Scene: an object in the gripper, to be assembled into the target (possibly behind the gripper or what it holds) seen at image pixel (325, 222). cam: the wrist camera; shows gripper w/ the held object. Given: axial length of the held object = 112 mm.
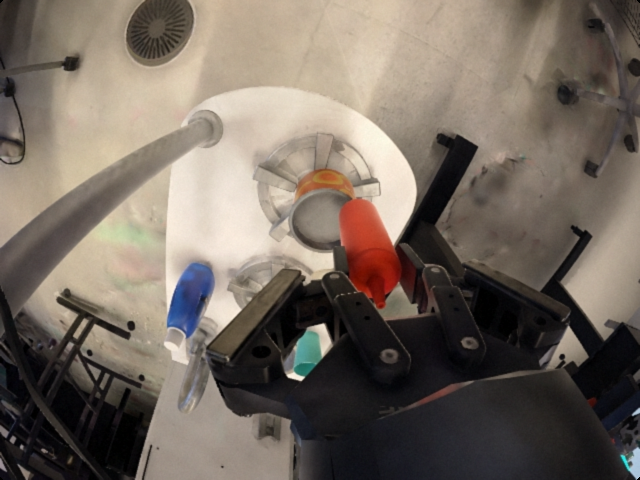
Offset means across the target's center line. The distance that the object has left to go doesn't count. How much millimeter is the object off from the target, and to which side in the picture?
29.3 mm to the right
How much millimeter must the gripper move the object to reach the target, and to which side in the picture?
29.3 mm to the left
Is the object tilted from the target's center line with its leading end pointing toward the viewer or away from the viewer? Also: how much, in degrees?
5° away
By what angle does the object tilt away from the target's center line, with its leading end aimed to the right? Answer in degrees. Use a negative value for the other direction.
+1
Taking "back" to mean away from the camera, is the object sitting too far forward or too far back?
too far forward
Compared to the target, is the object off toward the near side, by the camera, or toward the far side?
Toward the near side, 3.9 mm.
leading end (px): [358, 216]
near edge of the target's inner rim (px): [319, 192]
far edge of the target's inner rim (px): [331, 249]
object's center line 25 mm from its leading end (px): [361, 229]
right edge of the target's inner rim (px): [358, 217]
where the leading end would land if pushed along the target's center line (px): [357, 213]
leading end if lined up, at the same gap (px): [325, 226]
